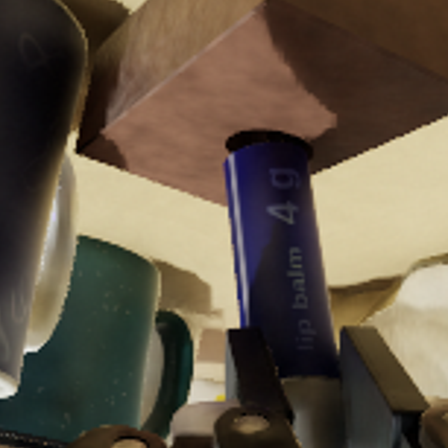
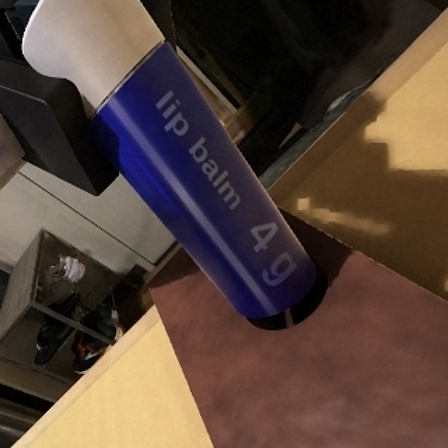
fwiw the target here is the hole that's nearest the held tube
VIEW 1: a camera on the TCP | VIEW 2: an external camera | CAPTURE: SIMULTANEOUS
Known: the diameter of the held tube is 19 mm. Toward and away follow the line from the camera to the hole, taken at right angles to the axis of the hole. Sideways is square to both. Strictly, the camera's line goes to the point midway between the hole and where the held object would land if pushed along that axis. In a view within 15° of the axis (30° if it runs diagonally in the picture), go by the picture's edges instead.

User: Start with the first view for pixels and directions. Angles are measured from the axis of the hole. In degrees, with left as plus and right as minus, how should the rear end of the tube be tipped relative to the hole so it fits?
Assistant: +13°

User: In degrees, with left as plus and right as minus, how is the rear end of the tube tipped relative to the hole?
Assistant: -13°

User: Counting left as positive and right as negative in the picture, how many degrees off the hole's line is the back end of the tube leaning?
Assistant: -13°

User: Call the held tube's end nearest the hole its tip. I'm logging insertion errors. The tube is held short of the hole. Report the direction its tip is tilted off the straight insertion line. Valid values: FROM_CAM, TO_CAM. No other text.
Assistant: FROM_CAM
